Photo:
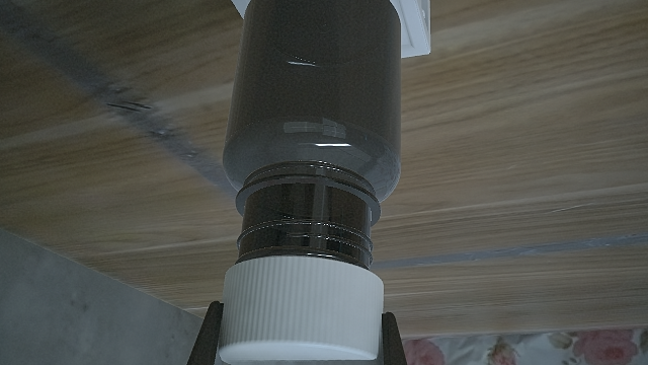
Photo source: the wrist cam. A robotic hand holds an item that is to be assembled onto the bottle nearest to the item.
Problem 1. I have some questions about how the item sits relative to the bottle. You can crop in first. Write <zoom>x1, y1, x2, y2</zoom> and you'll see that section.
<zoom>180, 85, 460, 365</zoom>
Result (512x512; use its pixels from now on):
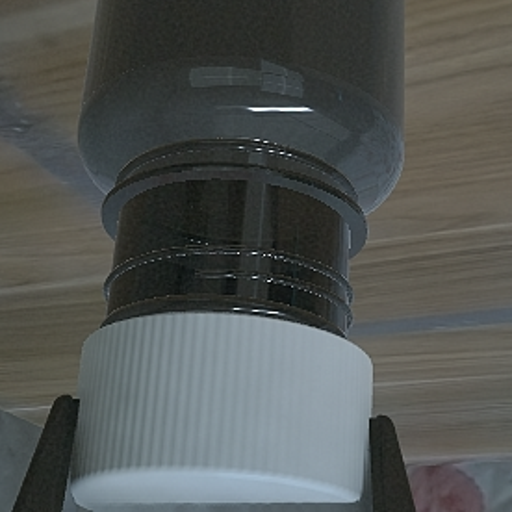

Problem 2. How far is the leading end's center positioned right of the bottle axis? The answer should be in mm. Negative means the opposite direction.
0.5

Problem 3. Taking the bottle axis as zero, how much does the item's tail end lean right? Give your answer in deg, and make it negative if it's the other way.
0.5

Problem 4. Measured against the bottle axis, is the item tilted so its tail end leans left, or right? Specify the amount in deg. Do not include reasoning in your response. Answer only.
Right, 0.5°
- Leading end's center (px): [227, 361]
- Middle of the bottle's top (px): [224, 352]
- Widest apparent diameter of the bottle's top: 253 px
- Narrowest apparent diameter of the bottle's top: 80 px
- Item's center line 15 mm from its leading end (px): [219, 478]
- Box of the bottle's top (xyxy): [98, 307, 350, 389]
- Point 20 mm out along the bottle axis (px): [211, 508]
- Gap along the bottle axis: 1.8 mm
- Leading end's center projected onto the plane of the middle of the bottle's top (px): [228, 348]
